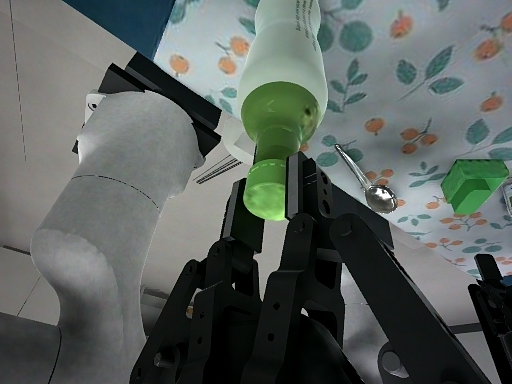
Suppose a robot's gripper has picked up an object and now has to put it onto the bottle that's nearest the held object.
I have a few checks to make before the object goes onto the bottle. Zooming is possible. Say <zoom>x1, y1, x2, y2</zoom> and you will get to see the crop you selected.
<zoom>210, 110, 320, 220</zoom>
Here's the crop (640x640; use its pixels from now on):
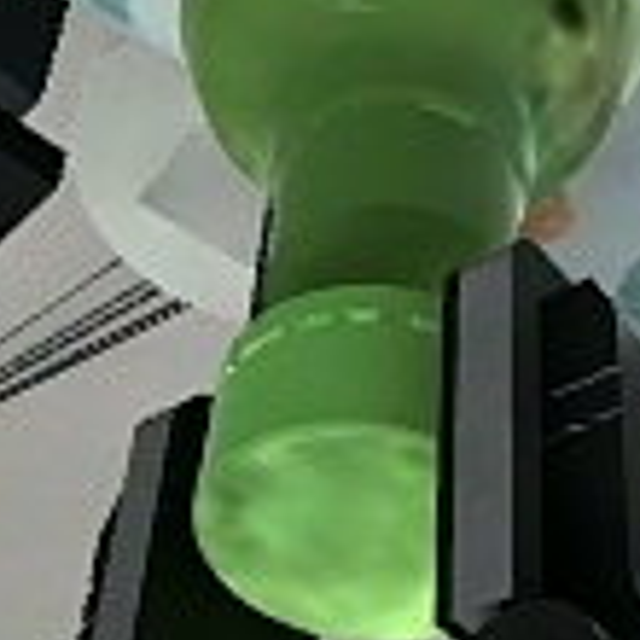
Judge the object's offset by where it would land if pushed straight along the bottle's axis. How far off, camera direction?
2.0 mm too close to the camera.
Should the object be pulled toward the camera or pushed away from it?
pushed
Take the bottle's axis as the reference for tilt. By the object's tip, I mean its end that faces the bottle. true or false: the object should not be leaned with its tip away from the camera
true
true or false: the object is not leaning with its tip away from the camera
false
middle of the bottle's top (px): (389, 299)
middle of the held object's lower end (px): (380, 406)
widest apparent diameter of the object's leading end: 330 px
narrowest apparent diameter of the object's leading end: 226 px
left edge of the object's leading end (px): (218, 388)
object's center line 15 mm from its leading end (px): (363, 531)
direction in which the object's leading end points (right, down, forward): [0.14, -0.75, 0.65]
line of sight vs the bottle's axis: 46°
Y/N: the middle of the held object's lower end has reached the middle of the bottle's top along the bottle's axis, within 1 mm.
no
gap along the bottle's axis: 15.7 mm
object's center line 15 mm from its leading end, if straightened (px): (369, 537)
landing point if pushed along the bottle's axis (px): (390, 284)
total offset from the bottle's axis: 2.0 mm
